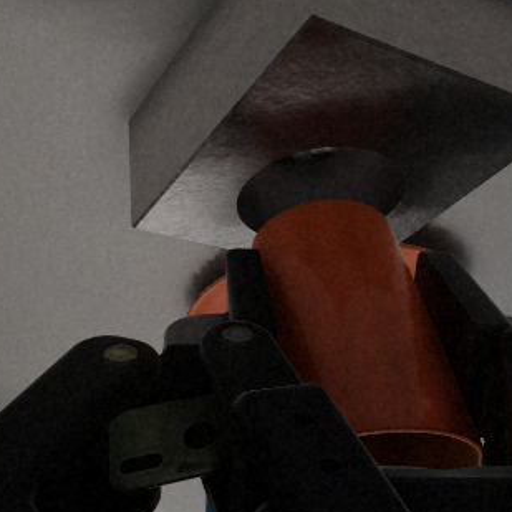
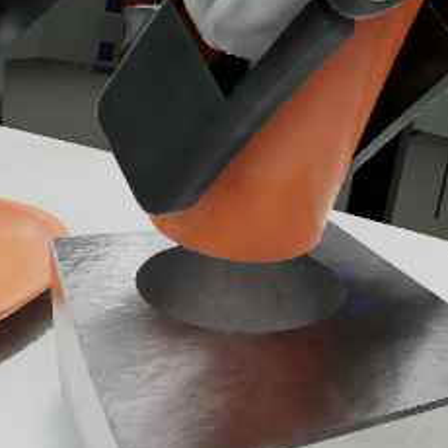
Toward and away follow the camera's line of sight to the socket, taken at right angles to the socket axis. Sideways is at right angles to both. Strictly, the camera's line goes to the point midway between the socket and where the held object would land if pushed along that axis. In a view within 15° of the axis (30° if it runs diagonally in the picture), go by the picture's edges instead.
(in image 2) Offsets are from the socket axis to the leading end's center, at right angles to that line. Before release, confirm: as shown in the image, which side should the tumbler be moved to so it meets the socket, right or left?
Right

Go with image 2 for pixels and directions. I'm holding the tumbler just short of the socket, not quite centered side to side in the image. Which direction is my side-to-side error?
Leftward.

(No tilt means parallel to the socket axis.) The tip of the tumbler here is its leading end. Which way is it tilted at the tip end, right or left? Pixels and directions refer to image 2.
left

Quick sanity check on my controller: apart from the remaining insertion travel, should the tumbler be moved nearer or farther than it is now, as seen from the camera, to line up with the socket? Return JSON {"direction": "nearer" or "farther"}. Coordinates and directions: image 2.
{"direction": "nearer"}

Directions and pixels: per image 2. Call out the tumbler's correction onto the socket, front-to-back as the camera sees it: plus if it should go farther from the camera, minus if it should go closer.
-2.9 mm

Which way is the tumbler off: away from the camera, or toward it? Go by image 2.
away

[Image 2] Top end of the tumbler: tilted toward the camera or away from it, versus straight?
Toward

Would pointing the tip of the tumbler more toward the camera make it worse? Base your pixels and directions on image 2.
No
